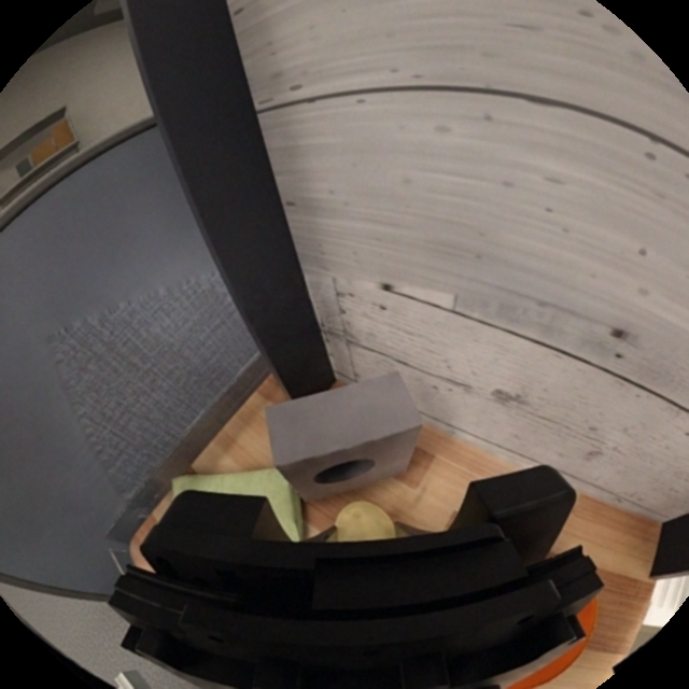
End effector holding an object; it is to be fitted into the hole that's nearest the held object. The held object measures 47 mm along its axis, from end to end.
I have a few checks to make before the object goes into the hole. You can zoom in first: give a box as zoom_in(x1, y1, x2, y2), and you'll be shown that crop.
zoom_in(270, 420, 380, 530)
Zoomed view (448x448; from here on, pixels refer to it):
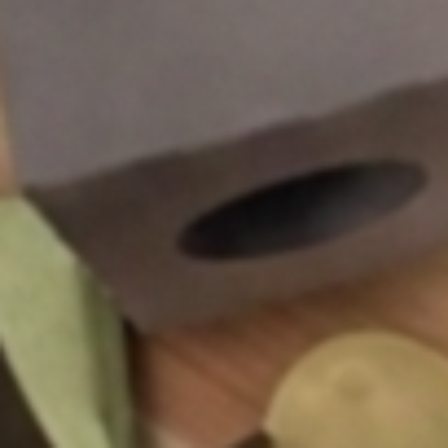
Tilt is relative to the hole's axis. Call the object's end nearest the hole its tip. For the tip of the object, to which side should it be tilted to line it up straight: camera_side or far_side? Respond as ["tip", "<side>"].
["tip", "far_side"]
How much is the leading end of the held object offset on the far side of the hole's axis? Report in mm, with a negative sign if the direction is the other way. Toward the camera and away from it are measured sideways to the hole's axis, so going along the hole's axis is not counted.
+2.9
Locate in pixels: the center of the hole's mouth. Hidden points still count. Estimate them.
[303, 215]
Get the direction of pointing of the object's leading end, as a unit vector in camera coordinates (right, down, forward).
[-0.29, -0.77, 0.57]
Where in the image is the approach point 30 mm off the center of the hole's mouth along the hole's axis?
[369, 418]
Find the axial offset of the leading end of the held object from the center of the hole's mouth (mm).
17.5
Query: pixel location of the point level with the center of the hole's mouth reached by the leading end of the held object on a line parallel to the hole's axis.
[303, 221]
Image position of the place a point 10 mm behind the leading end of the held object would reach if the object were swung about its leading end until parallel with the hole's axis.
[362, 404]
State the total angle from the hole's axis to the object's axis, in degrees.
6
